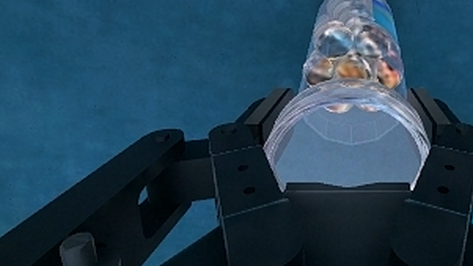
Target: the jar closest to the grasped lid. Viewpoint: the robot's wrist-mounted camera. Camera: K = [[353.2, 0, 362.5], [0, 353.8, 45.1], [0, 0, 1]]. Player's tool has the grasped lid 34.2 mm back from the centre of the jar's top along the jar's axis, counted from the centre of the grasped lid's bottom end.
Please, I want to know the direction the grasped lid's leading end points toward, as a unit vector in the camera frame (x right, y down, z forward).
[-0.05, -0.23, 0.97]
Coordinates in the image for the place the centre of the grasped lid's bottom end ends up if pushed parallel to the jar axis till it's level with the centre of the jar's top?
(348, 101)
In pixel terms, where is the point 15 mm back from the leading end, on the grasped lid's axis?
(349, 177)
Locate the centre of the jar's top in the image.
(353, 99)
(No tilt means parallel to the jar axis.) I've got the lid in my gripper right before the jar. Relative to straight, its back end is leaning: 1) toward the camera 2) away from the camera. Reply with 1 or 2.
1
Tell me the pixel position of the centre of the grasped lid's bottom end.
(349, 151)
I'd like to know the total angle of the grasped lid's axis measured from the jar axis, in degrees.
8°
